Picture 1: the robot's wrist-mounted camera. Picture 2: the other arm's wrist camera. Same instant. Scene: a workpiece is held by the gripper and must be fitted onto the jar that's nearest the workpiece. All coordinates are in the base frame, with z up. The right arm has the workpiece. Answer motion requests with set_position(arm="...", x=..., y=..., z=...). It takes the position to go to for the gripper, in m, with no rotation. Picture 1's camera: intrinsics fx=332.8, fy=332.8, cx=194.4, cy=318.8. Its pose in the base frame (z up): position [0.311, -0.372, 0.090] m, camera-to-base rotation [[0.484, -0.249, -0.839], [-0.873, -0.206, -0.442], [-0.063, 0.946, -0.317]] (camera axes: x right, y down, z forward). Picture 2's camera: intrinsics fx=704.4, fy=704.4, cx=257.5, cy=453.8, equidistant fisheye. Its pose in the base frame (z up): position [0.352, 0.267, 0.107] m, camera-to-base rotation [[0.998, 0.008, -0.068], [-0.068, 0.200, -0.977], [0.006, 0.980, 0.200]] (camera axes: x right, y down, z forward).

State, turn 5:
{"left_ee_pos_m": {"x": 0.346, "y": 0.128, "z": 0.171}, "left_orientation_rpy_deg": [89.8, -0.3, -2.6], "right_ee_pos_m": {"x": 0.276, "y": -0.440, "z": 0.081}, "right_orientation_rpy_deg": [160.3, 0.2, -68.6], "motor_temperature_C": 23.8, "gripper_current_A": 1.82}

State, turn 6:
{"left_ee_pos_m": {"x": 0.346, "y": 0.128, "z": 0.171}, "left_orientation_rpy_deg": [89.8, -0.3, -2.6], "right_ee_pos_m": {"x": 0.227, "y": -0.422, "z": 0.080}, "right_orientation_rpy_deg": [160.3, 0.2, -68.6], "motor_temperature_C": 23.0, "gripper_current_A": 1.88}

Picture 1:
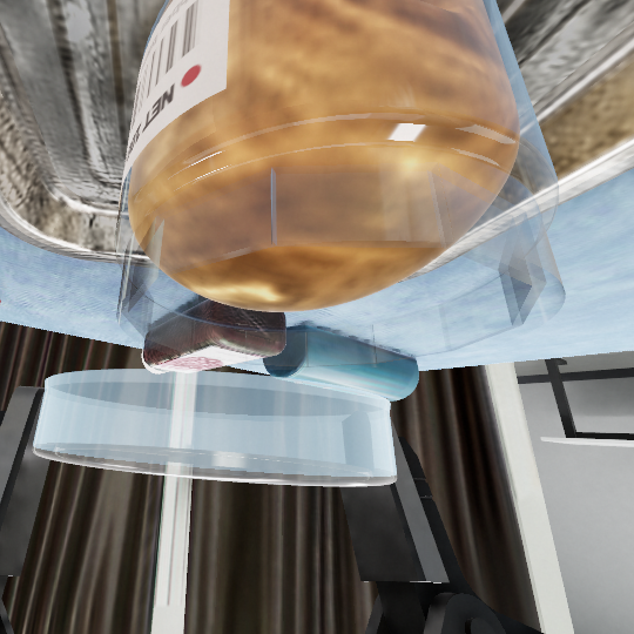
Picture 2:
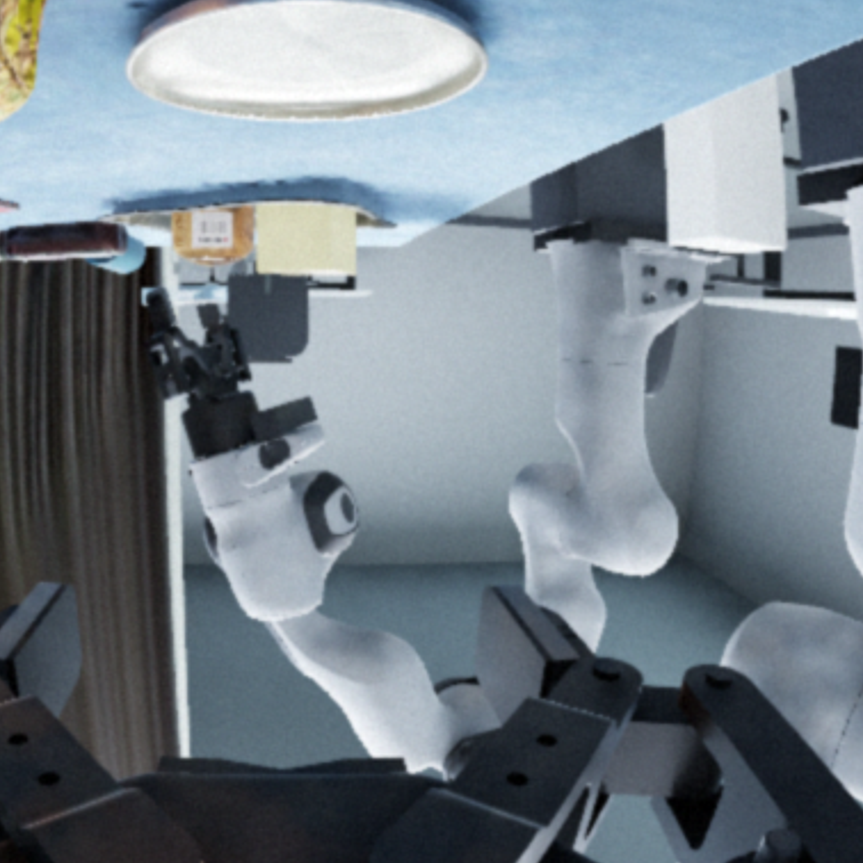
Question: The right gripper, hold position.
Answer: set_position(arm="right", x=0.227, y=-0.422, z=0.080)
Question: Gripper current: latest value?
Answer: 1.88 A
